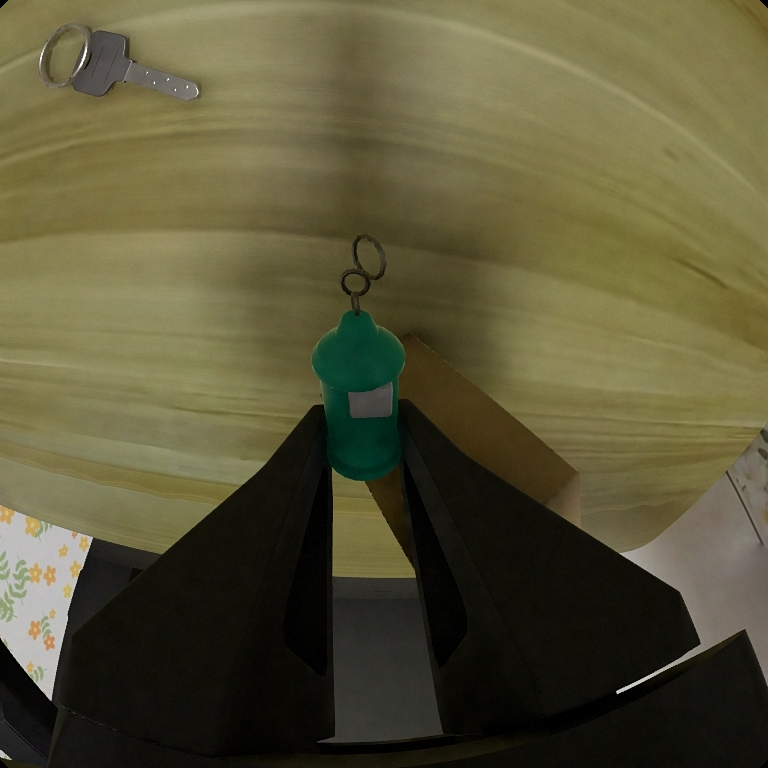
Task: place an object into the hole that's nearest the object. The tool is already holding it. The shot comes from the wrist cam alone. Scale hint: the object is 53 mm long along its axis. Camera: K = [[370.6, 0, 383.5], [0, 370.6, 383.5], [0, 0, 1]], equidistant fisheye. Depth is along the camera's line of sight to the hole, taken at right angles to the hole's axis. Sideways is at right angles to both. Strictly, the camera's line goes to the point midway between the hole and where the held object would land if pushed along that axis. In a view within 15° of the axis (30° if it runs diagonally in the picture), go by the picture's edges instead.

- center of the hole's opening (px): [436, 479]
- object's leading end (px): [364, 449]
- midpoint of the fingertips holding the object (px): [362, 420]
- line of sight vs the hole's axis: 36 deg
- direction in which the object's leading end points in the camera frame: [0.00, 0.72, 0.70]
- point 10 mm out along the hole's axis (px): [424, 461]
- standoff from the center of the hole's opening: 21.8 mm
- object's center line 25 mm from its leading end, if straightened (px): [308, 381]
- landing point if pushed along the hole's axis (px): [399, 491]
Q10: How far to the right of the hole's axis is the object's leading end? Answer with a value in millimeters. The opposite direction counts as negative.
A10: -10.6
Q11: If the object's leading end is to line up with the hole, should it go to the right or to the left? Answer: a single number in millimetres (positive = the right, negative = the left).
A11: 10.6
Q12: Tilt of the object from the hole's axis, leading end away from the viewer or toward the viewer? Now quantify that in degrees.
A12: away, 15 deg
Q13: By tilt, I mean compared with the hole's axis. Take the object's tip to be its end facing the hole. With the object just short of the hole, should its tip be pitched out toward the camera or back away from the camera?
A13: Out toward the camera
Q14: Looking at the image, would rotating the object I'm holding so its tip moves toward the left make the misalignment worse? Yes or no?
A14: Yes
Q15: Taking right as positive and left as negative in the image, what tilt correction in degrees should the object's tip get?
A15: 21°
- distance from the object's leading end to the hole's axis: 11.7 mm
